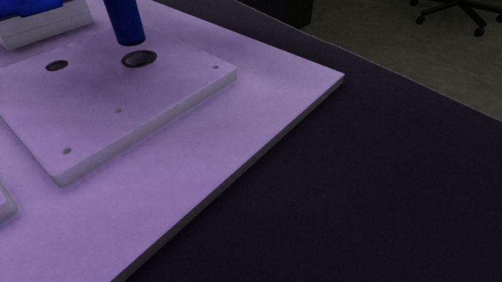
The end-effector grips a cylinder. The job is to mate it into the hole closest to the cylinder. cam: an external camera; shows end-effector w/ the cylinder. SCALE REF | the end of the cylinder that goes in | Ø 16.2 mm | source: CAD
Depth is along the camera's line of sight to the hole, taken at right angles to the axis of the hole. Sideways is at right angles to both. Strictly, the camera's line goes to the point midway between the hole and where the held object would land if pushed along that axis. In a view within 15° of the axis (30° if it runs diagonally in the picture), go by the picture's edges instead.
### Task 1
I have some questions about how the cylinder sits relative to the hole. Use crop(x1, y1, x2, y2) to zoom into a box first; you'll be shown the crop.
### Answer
crop(90, 0, 190, 100)
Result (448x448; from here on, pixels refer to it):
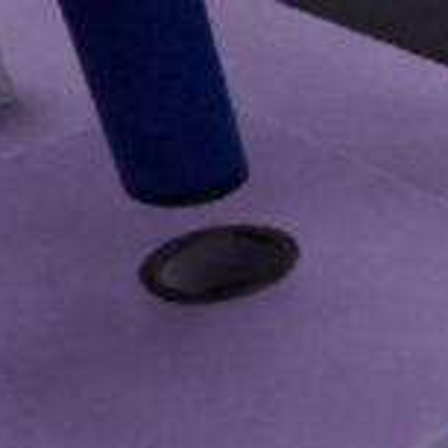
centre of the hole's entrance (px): (220, 261)
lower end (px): (187, 181)
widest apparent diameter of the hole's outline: 127 px
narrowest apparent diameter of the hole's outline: 57 px
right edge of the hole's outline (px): (282, 248)
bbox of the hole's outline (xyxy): [157, 232, 282, 293]
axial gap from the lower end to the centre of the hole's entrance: 0.013 m
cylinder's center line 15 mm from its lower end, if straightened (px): (150, 65)
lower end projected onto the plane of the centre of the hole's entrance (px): (215, 267)
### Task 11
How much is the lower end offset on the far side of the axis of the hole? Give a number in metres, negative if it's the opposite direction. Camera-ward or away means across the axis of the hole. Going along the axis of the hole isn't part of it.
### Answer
-0.001
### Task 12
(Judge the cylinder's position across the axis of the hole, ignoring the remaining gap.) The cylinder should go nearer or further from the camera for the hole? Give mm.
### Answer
Further, 1 mm.
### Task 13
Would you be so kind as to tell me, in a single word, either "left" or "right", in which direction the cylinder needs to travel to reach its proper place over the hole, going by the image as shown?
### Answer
right
